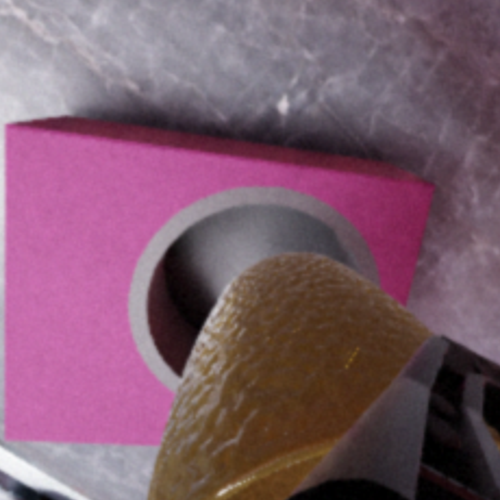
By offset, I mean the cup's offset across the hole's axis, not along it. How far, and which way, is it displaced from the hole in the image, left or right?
9.8 mm right
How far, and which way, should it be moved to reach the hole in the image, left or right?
9.8 mm left
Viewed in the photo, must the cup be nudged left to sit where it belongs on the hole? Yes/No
Yes
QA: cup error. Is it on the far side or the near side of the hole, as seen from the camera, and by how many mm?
Far side, 4.7 mm
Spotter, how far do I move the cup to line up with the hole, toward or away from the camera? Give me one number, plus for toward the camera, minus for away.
+4.7 mm
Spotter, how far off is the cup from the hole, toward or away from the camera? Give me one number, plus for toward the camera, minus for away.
-4.7 mm
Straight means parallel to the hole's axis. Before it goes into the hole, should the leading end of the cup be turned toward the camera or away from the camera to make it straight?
away
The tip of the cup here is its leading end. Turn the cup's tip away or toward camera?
away
